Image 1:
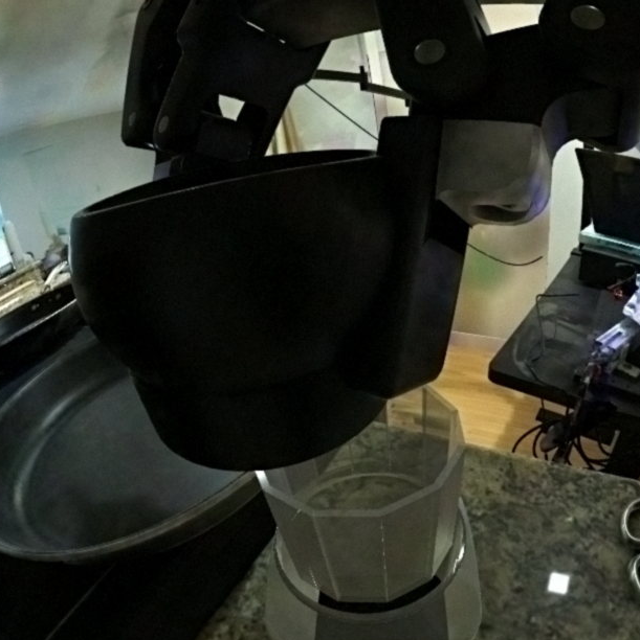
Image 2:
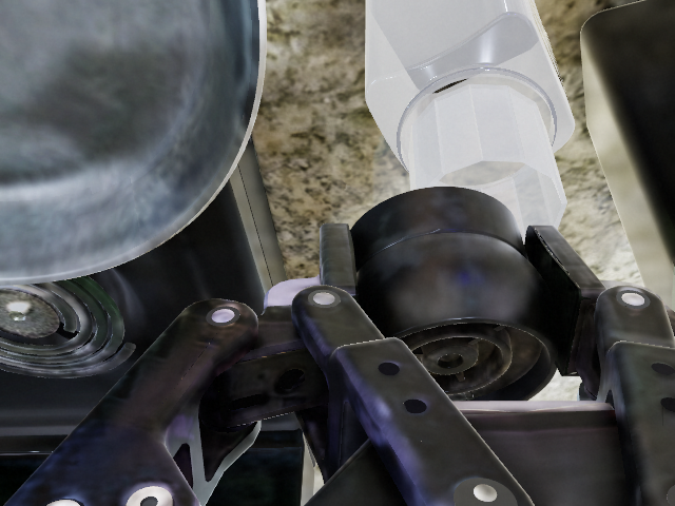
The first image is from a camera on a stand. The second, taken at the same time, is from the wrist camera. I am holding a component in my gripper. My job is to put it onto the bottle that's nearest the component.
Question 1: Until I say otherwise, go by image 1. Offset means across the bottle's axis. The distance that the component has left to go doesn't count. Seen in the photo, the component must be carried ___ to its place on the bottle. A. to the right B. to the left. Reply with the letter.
A

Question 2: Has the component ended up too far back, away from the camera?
Yes

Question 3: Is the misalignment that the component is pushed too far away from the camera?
Yes

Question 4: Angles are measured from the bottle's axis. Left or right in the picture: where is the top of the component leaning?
Right

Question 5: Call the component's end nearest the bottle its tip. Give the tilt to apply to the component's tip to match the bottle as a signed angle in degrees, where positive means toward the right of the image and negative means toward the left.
+2°

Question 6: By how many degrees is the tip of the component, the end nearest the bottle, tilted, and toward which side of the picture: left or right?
2° to the left

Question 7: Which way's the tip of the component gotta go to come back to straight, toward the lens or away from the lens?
Toward

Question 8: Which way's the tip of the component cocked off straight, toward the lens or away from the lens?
Away

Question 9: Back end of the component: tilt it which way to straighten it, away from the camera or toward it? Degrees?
Away from the camera, 4°
